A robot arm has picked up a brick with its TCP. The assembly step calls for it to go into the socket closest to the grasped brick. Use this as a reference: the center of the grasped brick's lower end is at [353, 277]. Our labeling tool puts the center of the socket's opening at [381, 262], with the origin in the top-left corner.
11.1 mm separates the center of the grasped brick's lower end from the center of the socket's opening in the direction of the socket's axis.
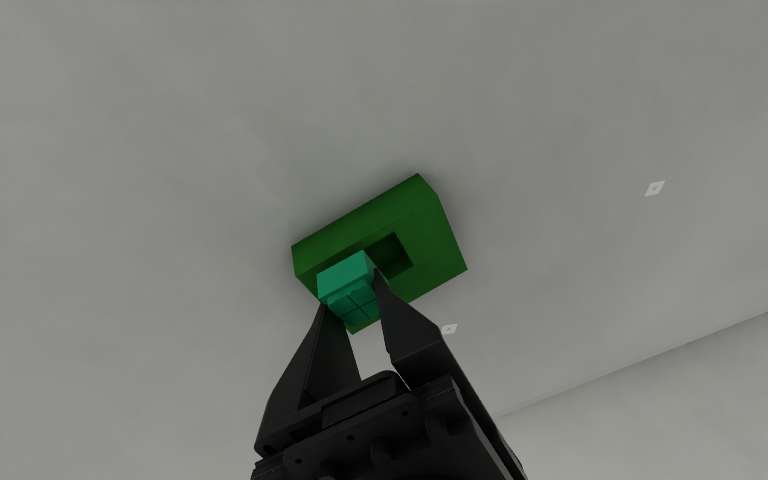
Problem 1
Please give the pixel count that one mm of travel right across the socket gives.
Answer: 1.5
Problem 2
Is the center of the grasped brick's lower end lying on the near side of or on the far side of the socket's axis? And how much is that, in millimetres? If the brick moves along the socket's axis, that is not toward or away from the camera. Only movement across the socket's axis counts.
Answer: 7.6 mm to the near side
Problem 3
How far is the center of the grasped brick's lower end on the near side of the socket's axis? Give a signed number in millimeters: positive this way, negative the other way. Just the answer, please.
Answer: 7.6
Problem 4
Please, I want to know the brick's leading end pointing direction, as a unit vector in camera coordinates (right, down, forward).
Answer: [-0.20, -0.61, 0.76]
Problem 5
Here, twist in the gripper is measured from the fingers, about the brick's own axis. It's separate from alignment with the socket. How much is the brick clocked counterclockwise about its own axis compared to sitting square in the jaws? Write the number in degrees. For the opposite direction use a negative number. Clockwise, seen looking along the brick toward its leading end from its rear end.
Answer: 1
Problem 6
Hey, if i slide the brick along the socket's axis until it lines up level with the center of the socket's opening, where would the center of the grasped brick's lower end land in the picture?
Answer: [349, 266]
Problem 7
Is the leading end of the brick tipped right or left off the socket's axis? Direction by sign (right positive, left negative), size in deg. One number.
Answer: 6
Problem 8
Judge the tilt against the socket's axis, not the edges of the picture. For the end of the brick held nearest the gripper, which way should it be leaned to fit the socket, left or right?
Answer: right
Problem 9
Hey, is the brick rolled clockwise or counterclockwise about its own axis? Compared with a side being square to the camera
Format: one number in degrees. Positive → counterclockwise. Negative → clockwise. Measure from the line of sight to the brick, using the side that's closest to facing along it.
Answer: 23
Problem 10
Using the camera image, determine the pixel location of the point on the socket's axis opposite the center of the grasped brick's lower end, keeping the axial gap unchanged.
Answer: [386, 273]
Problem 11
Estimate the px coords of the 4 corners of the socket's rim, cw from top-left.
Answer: [345, 259], [394, 231], [413, 265], [369, 290]
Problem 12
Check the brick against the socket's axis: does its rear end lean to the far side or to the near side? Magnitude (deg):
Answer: 1° to the far side
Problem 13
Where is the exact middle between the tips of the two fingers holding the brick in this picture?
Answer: [356, 288]
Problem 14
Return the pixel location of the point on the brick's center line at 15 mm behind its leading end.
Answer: [356, 295]
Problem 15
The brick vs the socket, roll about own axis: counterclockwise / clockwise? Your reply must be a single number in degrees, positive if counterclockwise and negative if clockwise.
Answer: 3
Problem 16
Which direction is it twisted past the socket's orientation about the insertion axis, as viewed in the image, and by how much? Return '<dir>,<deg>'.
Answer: counterclockwise,3
